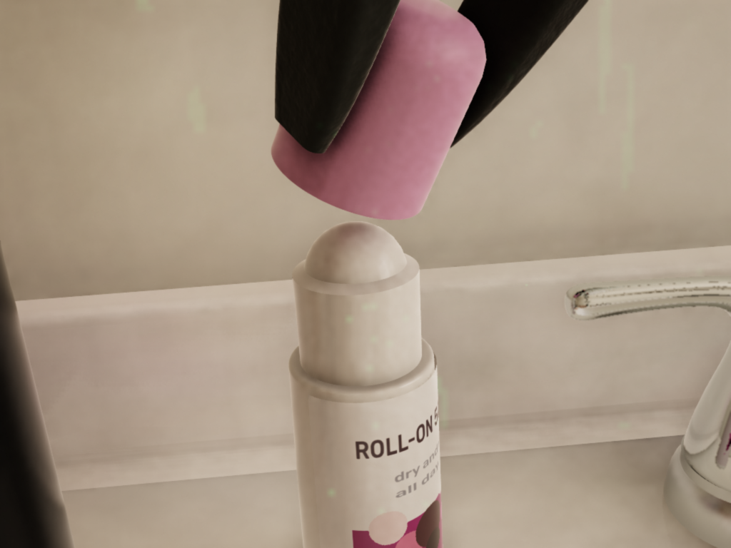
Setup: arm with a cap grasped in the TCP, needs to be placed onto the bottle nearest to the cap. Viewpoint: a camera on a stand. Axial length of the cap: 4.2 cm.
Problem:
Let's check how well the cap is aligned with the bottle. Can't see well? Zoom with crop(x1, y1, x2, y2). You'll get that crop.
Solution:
crop(280, 10, 540, 270)
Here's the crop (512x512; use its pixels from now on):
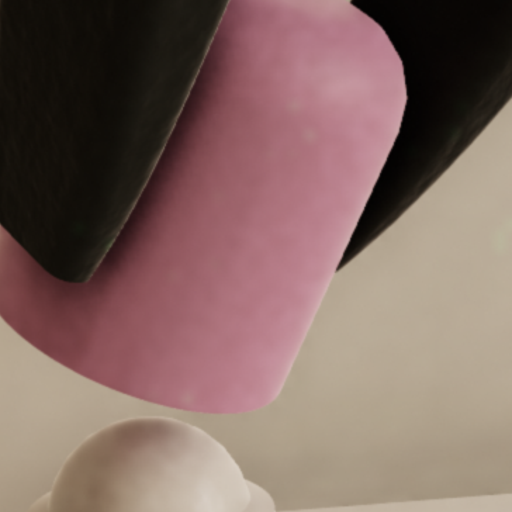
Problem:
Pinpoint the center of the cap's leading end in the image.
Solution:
(134, 327)
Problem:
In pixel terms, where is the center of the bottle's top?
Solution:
(143, 422)
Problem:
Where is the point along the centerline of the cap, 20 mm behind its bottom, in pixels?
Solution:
(198, 169)
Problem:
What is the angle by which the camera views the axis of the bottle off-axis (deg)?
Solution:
71
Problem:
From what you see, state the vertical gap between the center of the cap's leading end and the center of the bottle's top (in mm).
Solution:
12
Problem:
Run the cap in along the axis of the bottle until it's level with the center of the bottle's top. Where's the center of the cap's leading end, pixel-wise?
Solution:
(140, 423)
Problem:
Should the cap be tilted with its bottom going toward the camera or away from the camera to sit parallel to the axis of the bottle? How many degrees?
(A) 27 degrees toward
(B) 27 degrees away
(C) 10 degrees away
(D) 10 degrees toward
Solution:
D
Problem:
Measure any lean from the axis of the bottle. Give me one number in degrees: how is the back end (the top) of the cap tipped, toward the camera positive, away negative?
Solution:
+10°
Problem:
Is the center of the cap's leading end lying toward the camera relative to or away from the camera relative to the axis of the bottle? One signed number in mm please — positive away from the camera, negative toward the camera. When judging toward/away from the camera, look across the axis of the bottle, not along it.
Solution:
0
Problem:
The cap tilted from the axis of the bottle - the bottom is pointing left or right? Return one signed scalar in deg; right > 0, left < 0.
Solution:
-24
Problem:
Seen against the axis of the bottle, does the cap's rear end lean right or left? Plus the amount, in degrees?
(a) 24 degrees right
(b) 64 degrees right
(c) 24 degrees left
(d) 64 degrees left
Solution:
a
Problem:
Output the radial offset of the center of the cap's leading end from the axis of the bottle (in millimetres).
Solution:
0
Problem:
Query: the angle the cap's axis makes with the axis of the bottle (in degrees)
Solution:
26
